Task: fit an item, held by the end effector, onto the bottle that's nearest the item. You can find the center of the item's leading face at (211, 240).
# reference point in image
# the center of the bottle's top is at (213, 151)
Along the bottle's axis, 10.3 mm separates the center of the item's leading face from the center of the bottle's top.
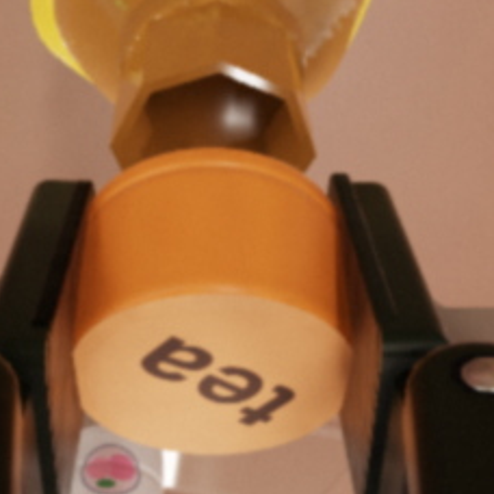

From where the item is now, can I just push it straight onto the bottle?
No. Tilt the item's rear end 6° nearer to the camera, pivoting on its leading end. Move the item 6 mm nearer to the camera. Then push it straight on.
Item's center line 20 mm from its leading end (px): (212, 379)
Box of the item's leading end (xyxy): [80, 142, 341, 320]
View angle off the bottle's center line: 35°
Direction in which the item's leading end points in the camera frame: [-0.04, -0.58, 0.81]
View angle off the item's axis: 47°
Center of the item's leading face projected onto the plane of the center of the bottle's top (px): (210, 187)
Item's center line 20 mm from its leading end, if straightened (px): (214, 367)
